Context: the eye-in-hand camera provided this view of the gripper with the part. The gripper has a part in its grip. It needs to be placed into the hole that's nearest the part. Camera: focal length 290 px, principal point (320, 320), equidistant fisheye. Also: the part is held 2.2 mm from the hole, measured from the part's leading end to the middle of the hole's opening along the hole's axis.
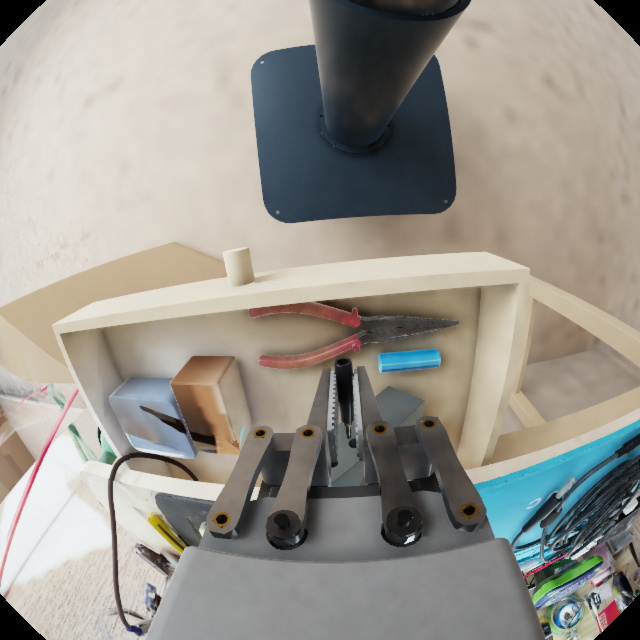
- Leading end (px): (349, 438)
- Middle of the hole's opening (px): (355, 443)
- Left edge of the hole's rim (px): (348, 443)
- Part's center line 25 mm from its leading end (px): (347, 411)
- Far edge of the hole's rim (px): (355, 438)
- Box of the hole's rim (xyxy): [348, 438, 362, 448]
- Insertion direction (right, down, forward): [0.12, 0.93, 0.36]
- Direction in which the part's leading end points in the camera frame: [0.11, 0.92, 0.37]
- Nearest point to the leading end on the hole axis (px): (355, 441)
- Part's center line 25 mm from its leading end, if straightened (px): (346, 410)
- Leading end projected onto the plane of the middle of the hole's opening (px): (349, 440)
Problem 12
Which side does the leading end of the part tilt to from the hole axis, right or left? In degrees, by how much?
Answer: 0°
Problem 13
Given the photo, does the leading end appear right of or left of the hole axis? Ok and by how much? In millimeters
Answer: 4.0 mm left
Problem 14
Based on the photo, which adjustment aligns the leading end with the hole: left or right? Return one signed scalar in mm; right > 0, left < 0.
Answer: 4.0
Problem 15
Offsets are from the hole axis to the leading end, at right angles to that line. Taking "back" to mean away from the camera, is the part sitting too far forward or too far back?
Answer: too far back
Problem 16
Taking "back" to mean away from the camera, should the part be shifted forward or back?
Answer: forward
